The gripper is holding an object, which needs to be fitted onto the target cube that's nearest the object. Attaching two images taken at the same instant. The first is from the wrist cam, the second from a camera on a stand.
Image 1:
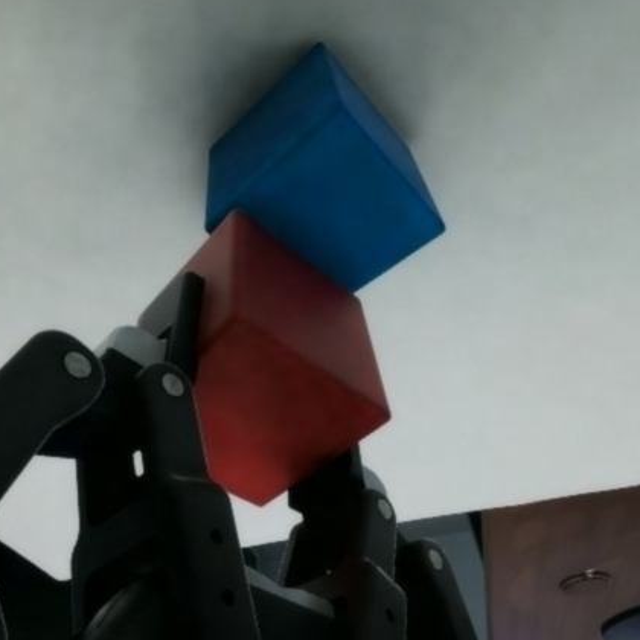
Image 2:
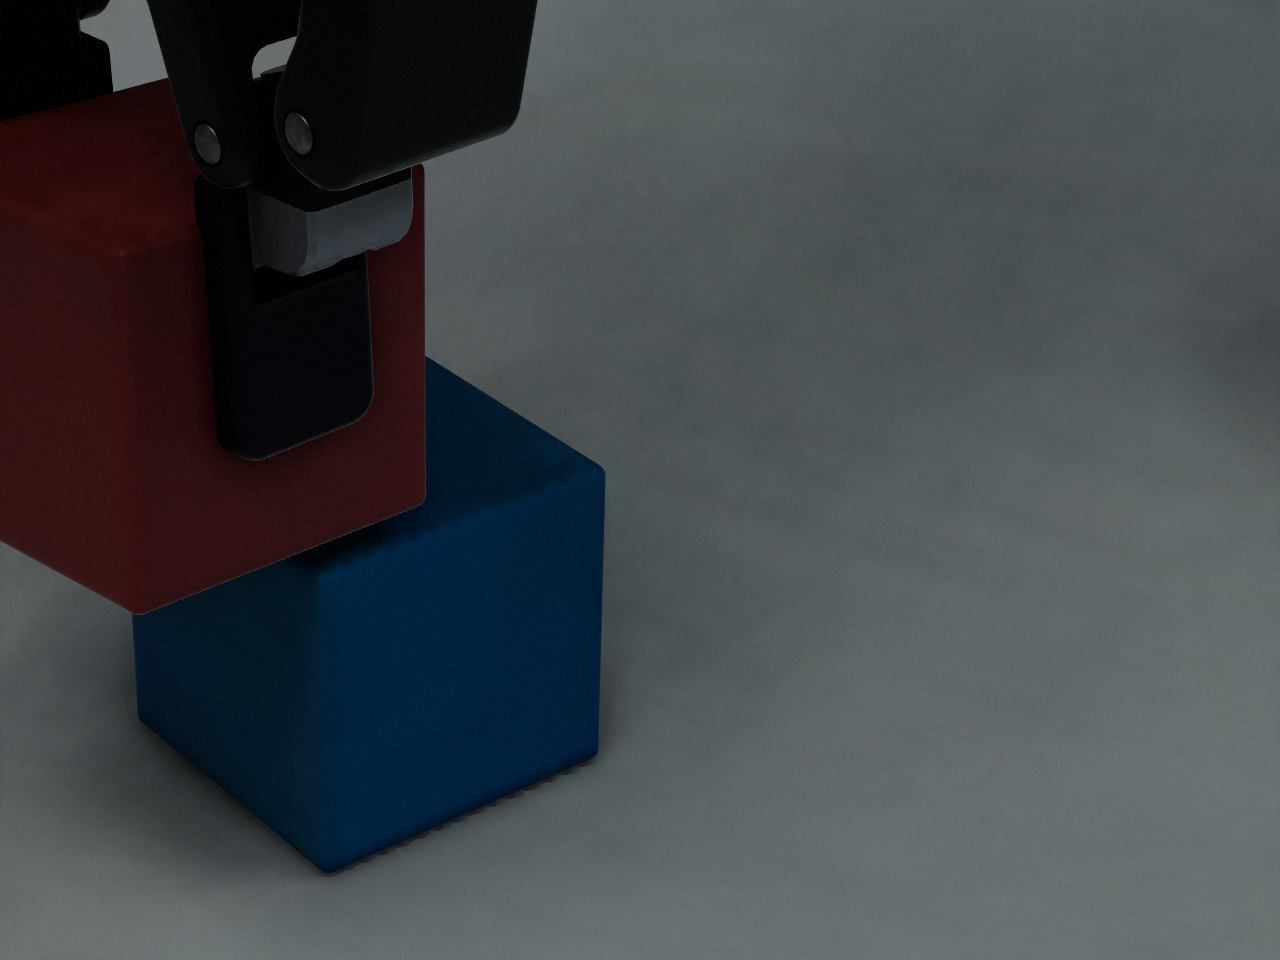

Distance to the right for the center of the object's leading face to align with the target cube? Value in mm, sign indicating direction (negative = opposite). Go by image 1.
25.2
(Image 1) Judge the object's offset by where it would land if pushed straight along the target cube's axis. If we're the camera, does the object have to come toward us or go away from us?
toward us
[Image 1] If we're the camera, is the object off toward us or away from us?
away from us
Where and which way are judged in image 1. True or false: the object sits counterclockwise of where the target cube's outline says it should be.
True.
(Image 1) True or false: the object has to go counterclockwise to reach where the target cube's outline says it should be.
False.
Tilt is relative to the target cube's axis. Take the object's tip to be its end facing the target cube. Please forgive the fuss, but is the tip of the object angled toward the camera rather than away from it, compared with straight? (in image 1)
No
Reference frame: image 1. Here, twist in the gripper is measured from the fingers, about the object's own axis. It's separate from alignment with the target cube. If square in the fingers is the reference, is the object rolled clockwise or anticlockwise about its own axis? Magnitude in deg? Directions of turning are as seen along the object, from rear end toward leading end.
Anticlockwise, 2.3°
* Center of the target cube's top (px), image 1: (326, 231)
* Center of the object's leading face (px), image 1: (248, 307)
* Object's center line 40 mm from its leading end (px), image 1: (249, 402)
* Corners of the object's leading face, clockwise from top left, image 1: (236, 204), (362, 298), (257, 387), (136, 316)
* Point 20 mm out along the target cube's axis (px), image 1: (335, 275)
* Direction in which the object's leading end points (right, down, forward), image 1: [-0.01, -0.66, 0.75]
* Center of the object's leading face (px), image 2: (169, 501)
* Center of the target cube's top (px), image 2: (362, 447)
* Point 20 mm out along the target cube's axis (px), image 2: (360, 321)
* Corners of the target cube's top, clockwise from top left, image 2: (116, 429), (401, 334), (611, 466), (318, 576)
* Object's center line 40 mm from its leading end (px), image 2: (159, 222)
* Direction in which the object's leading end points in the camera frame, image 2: [-0.02, 0.91, 0.42]
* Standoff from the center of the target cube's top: 3.8 mm
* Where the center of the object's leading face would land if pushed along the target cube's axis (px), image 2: (171, 526)
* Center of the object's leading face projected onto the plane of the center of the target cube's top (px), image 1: (248, 299)
